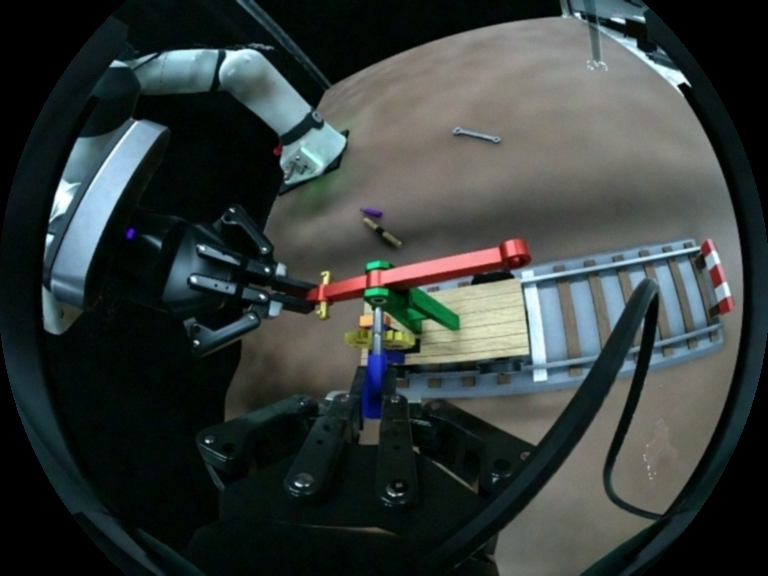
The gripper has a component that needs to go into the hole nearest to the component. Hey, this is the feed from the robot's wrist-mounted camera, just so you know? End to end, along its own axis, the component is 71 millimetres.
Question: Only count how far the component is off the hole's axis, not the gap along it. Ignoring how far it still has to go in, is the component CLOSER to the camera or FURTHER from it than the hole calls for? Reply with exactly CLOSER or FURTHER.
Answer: CLOSER
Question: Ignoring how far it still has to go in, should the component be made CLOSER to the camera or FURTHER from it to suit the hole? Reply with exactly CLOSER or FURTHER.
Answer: FURTHER
